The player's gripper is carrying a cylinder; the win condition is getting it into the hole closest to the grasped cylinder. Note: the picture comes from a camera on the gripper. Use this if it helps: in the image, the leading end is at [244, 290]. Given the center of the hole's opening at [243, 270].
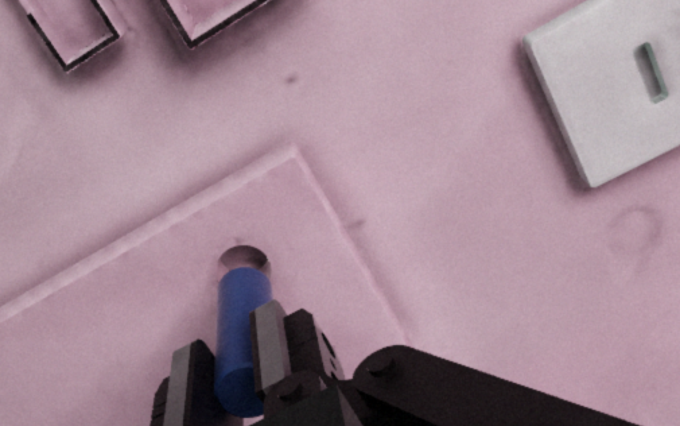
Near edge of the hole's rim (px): [244, 245]
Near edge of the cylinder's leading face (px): [245, 265]
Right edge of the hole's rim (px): [271, 271]
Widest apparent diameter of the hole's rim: 54 px
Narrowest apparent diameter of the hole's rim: 49 px
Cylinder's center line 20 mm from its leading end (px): [245, 327]
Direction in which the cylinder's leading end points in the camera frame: [0.00, -0.49, 0.87]
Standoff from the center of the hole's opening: 16 mm
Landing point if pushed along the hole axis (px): [245, 265]
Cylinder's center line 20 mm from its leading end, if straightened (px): [244, 326]
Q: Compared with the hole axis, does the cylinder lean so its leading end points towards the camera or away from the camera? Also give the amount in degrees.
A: 1° towards
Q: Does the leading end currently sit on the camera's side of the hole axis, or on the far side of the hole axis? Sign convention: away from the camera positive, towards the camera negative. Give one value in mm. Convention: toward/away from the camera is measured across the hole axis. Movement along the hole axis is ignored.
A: -2
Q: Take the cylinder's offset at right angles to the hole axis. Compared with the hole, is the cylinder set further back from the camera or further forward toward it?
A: Further forward
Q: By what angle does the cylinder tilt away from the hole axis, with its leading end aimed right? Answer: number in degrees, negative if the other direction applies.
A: -1
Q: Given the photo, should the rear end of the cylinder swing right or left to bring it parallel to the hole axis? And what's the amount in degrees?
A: 1° left
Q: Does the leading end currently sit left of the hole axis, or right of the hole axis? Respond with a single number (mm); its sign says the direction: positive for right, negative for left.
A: 0
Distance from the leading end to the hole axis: 2 mm
